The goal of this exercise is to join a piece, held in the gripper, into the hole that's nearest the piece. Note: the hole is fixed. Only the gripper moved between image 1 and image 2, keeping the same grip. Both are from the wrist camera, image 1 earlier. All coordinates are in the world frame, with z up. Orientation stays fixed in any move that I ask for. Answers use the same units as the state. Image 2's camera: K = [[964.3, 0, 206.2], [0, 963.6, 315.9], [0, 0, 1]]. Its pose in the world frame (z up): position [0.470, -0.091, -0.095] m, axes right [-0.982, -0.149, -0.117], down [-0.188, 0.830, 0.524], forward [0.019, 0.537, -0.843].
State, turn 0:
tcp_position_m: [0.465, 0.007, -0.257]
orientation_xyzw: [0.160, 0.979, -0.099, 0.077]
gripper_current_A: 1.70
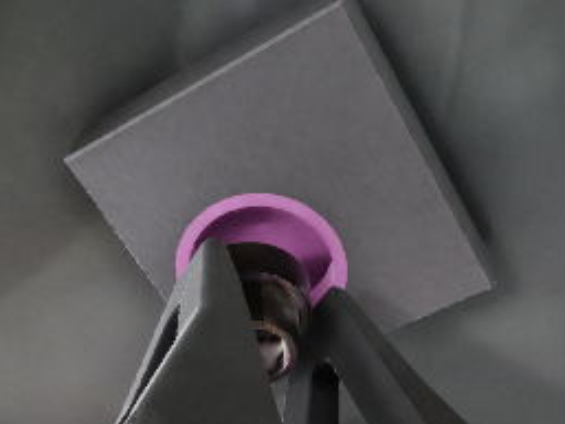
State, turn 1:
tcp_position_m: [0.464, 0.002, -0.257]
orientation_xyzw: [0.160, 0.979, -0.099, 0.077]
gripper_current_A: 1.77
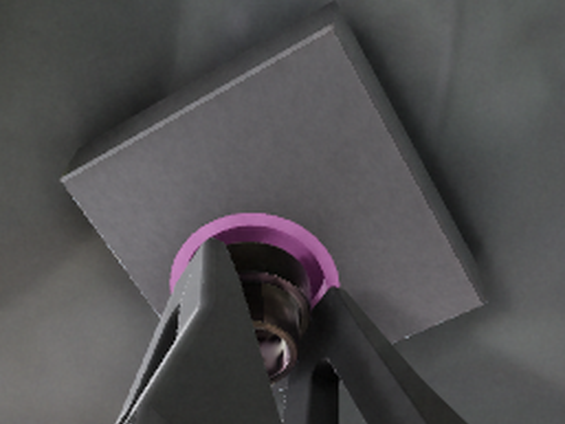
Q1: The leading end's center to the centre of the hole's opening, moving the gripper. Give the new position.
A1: [0.463, 0.006, -0.263]

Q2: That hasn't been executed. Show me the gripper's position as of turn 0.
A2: [0.465, 0.007, -0.257]

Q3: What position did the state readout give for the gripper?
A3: [0.464, 0.002, -0.257]
